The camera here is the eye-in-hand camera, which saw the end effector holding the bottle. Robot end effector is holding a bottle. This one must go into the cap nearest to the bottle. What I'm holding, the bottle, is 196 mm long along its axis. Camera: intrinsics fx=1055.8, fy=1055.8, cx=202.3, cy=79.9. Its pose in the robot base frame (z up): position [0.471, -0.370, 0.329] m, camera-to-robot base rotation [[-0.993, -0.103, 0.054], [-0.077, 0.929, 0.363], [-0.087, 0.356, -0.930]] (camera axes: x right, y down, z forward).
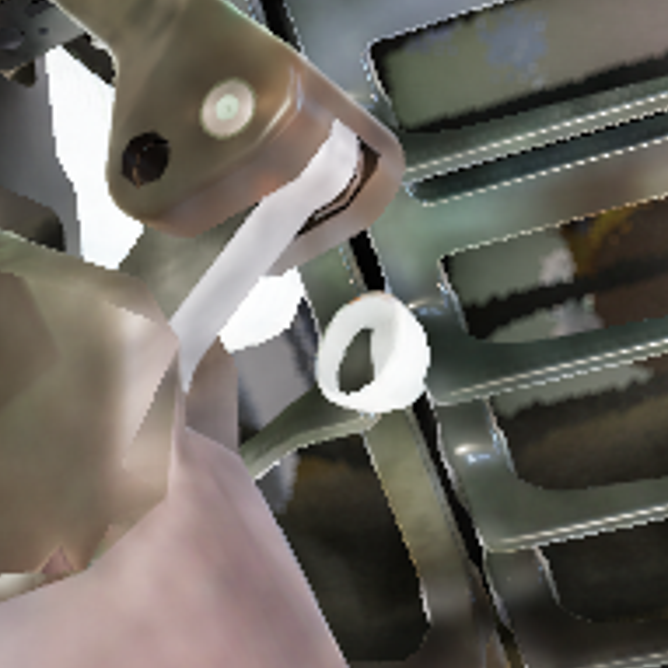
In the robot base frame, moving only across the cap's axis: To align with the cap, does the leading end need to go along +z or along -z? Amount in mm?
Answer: +z, 8.9 mm
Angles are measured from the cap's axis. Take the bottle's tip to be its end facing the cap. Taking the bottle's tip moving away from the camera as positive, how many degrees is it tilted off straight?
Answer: 18.9°
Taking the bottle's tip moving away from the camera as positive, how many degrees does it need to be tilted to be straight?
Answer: -18.9°
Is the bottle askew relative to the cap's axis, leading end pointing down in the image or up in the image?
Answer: Up
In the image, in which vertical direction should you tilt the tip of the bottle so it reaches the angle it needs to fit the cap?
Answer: Down
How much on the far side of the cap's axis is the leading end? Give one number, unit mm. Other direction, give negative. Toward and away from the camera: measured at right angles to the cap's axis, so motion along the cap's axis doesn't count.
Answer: 11.7
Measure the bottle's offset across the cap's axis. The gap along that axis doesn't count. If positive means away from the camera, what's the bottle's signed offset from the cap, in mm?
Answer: +11.7 mm
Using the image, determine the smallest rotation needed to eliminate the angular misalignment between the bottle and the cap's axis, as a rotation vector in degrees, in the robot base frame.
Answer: [9, 15, 7]
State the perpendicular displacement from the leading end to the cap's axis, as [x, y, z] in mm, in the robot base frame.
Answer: [-6.4, -4.8, 8.9]
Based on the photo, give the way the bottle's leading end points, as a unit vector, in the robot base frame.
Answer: [-0.60, 0.60, -0.53]
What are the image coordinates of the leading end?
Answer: [261, 295]
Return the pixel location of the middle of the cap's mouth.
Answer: [357, 345]
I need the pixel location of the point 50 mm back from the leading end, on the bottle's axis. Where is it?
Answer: [142, 232]
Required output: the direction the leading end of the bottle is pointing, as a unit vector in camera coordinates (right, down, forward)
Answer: [0.60, 0.43, 0.68]
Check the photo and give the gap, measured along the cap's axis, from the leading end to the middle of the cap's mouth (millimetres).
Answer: 26.2 mm
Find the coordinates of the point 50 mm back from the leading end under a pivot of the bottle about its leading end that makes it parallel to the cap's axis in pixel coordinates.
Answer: [114, 203]
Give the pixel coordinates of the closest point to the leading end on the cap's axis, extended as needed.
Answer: [287, 300]
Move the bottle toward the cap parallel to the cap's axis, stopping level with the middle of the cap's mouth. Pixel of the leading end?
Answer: [330, 338]
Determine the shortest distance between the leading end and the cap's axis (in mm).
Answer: 12.0 mm
